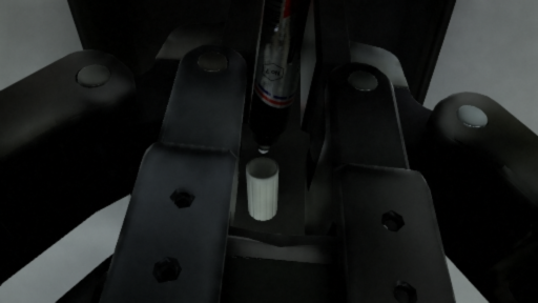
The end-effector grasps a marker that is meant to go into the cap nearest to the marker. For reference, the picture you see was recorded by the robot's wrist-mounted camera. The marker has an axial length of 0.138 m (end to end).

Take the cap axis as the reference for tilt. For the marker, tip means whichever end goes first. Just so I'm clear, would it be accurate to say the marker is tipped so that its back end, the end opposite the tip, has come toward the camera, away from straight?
Yes

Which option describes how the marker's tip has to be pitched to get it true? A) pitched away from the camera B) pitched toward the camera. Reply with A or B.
B

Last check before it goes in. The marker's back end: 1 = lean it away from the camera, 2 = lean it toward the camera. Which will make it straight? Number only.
1

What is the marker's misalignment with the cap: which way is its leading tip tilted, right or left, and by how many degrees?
Left, 5 degrees

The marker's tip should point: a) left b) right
b

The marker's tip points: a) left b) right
a
